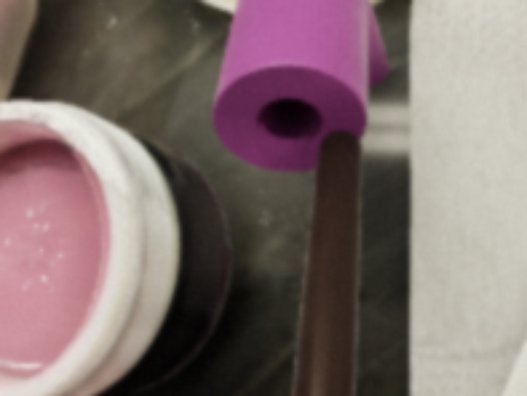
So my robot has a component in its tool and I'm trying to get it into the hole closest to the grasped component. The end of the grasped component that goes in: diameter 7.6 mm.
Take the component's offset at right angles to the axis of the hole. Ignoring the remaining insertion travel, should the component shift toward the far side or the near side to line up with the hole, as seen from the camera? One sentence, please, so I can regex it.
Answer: It should shift toward the near side.

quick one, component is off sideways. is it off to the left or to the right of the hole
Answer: to the right

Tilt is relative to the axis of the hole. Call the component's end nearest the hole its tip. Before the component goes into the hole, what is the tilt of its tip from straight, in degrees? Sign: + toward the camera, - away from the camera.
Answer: +5.6°
